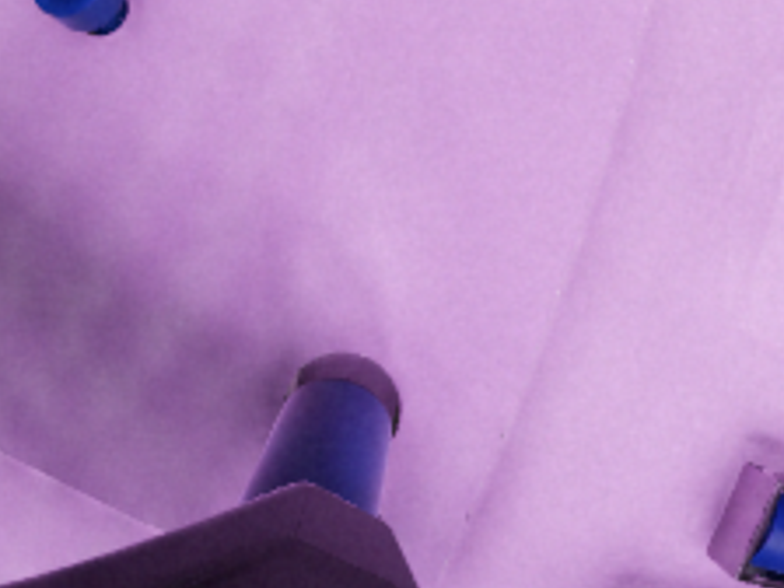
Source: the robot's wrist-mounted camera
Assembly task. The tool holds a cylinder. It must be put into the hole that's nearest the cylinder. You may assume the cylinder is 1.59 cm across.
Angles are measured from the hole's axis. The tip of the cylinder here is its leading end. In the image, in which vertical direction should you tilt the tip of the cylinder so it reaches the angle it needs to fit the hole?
Down
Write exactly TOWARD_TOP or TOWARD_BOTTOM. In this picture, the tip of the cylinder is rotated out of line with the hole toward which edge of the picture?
TOWARD_TOP
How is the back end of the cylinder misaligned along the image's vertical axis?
Tilted down
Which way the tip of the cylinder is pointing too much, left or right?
It points too much to the right.
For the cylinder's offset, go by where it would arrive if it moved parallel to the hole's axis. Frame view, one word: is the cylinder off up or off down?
down
